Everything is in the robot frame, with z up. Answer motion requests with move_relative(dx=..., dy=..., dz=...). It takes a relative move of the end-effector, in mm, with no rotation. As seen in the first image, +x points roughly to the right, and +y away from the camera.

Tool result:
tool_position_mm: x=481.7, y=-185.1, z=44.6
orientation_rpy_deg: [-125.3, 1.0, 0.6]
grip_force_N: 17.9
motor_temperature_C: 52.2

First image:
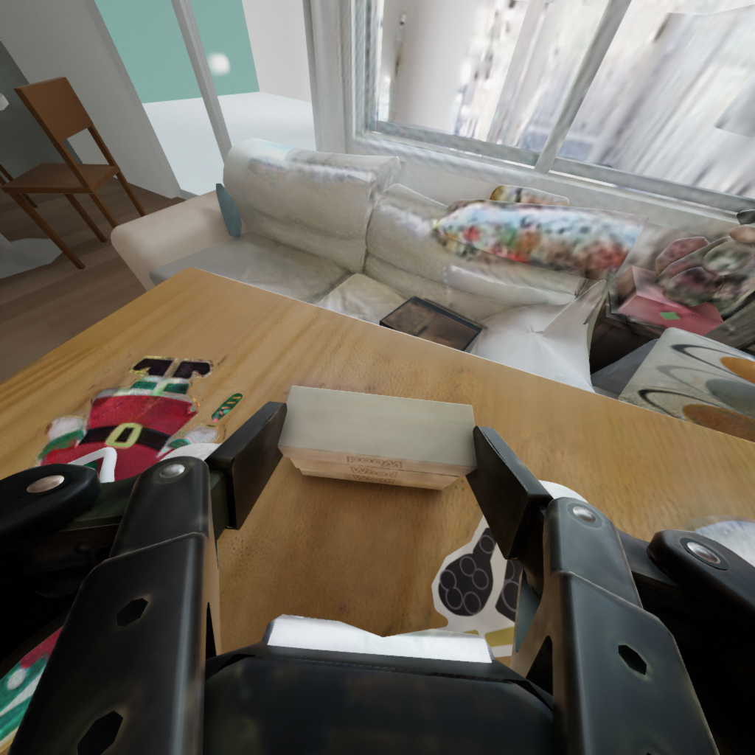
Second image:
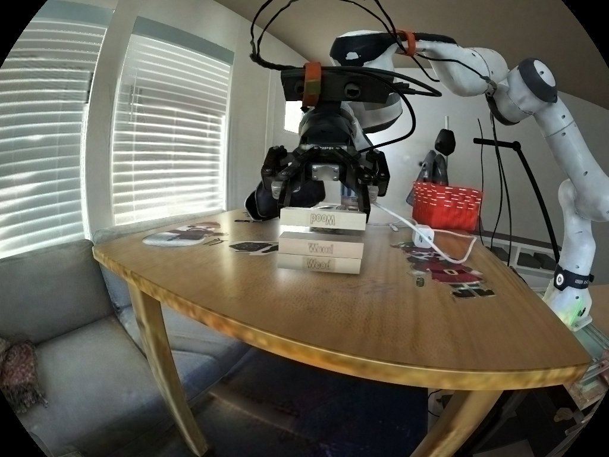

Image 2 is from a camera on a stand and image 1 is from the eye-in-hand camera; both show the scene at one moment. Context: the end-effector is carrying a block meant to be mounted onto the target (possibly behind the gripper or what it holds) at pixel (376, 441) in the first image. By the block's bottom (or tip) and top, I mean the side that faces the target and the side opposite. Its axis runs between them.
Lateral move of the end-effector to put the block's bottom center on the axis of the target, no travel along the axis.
move_relative(dx=0.4, dy=2.3, dz=0.0)
